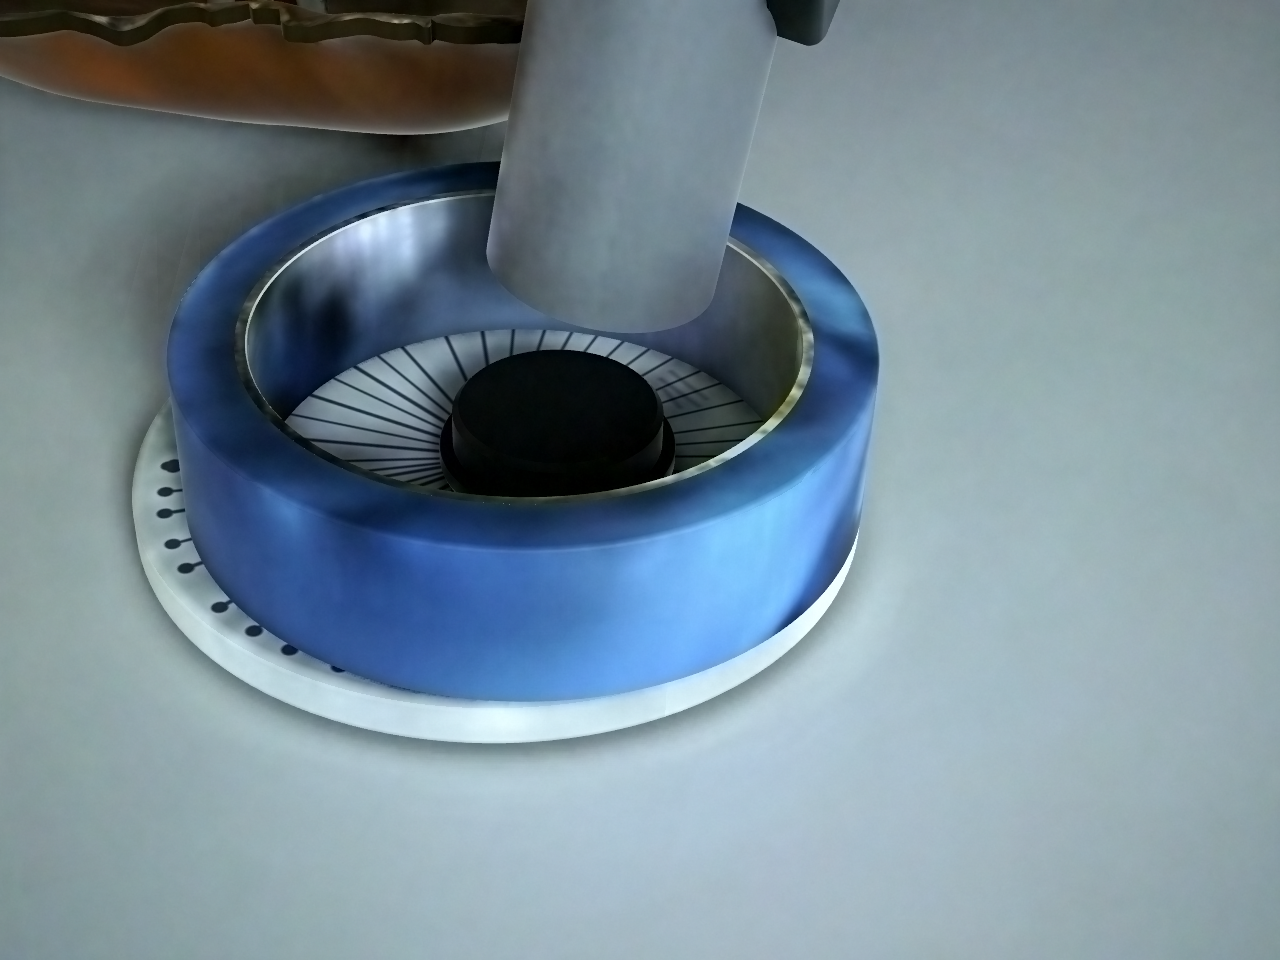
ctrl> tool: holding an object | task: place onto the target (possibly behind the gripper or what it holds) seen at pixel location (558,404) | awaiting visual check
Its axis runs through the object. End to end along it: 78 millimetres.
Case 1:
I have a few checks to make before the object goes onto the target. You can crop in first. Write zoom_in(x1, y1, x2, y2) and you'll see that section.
zoom_in(130, 60, 900, 830)
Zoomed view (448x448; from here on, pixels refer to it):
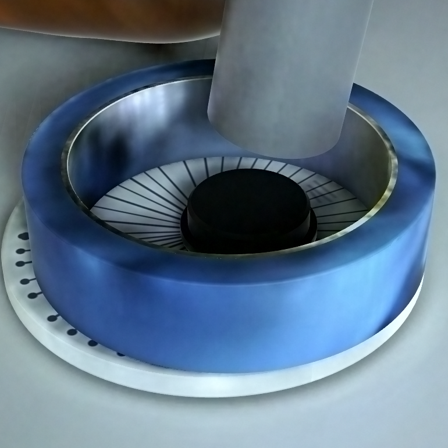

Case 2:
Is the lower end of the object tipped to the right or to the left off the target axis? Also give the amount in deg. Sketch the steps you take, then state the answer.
Lower end at [274, 120]
20 mm back along its center line: [290, 44]
If it were straight, that would be at [276, 42]
The difference has a component of 13.8 px to the right
At about 4.49 px/mm, that's 13.8 / 4.49 = 3.1 mm
Its top leans asin(3.1 / 20) = 9° that way, so its lower end points to the left
Final answer: Left, 9°

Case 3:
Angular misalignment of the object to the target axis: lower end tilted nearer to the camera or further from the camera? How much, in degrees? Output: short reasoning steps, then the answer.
If it were straight, the object would be seen about 59° from end-on
It's seen about 59° from end-on
Its top leans 59 - 59 = 0°
Final answer: 0°

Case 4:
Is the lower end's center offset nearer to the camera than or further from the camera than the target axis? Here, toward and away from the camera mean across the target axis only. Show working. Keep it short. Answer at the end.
Lower end at [274, 120], target at [249, 200]
Gap along the axis ≈ 20.0 mm
Pushed straight on, it lands at [272, 191]
Its miss has a component of 9.5 px further from the camera
Scale that way ≈ 2.35 px/mm
Offset = 9.5 / 2.35 = 4.0 mm
Final answer: Further

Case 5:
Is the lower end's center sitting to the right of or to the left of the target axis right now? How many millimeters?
Right, 5.6 mm

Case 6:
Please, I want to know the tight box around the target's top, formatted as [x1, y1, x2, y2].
[186, 166, 311, 237]

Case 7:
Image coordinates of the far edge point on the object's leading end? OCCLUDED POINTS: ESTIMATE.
[274, 86]

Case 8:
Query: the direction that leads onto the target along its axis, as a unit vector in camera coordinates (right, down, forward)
[-0.03, 0.80, 0.60]

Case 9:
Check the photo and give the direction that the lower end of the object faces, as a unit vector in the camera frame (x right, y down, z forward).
[-0.19, 0.78, 0.60]
